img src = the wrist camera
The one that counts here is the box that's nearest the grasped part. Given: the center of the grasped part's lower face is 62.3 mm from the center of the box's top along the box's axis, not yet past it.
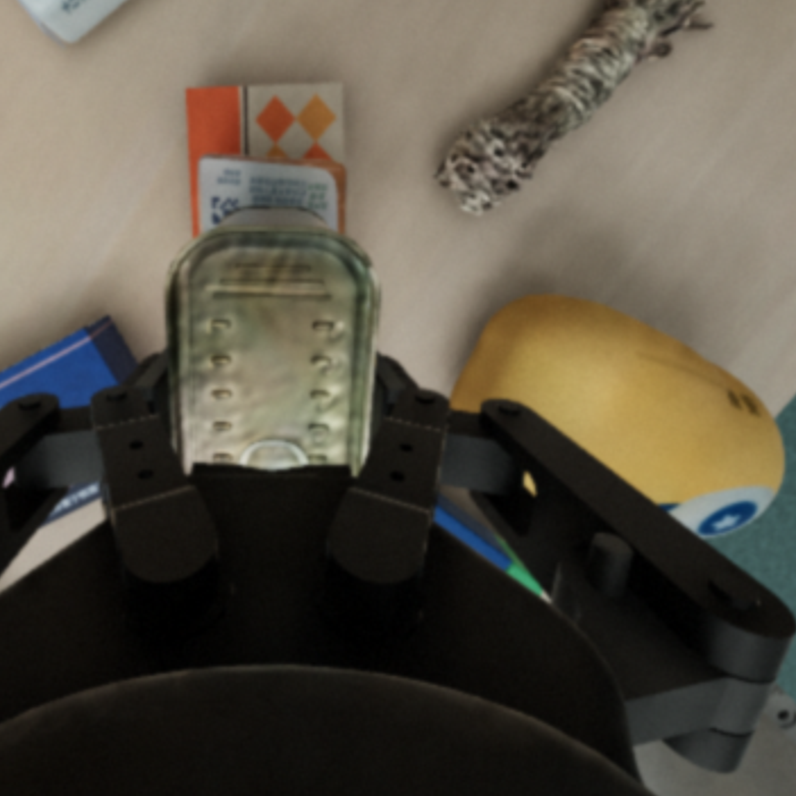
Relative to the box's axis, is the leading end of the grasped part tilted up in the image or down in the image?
up
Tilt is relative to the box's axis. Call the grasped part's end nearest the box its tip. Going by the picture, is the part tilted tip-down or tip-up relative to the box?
tip-up
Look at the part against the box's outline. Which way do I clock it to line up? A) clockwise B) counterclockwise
B
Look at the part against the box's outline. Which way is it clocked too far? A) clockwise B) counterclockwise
A
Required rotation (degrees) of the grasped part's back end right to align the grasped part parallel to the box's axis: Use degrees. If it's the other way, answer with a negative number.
0.1
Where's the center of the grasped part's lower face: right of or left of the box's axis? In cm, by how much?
0.06 cm right
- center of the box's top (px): [270, 294]
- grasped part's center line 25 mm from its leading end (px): [271, 334]
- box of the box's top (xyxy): [180, 81, 350, 481]
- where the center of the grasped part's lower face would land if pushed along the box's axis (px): [272, 293]
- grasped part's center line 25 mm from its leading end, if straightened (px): [271, 326]
